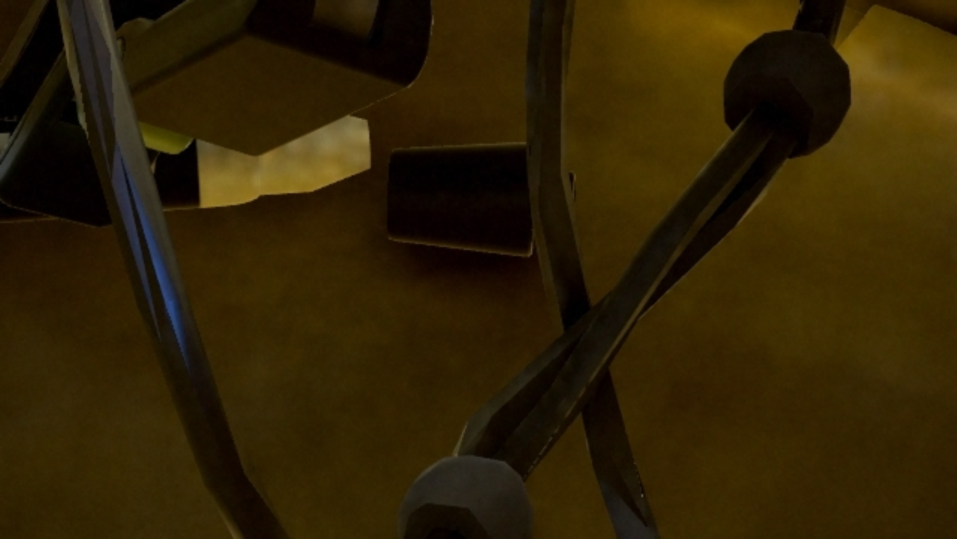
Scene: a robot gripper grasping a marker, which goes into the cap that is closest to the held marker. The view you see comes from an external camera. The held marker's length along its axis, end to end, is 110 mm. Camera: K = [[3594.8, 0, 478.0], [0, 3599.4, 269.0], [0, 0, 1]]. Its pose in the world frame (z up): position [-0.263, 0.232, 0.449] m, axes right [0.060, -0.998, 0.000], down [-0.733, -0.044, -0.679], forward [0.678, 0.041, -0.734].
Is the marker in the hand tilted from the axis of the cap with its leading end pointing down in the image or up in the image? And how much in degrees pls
Up, 6°
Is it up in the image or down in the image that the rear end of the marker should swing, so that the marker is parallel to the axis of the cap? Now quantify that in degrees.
Up, 6°
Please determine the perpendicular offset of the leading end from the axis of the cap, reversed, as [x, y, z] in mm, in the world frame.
[-5.3, 0.0, -6.2]
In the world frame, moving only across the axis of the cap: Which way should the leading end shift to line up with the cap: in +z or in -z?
-z
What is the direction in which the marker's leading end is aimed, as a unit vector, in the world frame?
[0.17, -0.98, -0.02]
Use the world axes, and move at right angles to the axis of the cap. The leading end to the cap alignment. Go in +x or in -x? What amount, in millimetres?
-x, 5.3 mm
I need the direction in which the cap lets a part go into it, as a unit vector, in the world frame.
[0.00, -1.00, 0.01]
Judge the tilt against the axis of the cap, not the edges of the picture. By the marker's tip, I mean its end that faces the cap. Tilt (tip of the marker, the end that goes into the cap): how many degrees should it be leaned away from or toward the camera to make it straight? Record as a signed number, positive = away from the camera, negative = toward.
-8°
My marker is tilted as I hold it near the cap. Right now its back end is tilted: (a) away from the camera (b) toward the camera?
b
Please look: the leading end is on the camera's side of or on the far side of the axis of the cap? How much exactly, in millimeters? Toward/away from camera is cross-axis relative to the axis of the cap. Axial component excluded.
Hard to tell from this view: probably between 7.0 mm to the camera's side and 8.0 mm to the far side. I'd look again from closer, or from another side.
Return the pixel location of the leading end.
(368,144)
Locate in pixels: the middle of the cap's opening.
(392,194)
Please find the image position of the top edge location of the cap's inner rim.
(393,150)
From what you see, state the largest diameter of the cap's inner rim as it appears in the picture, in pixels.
87 px
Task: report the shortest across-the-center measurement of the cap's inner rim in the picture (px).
6 px
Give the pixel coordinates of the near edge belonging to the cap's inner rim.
(389,194)
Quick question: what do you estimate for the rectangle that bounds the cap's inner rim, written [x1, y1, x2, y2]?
[388, 150, 395, 237]
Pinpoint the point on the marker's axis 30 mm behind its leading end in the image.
(187,156)
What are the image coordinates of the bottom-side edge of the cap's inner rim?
(390,238)
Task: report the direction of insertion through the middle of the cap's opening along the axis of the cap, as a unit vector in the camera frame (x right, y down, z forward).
[1.00, 0.04, -0.05]
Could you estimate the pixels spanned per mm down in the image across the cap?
6.0
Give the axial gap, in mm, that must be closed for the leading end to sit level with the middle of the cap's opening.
4.3 mm
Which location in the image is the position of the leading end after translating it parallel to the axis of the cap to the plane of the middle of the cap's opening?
(393,145)
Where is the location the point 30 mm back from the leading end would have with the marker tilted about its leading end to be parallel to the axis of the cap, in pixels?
(188,137)
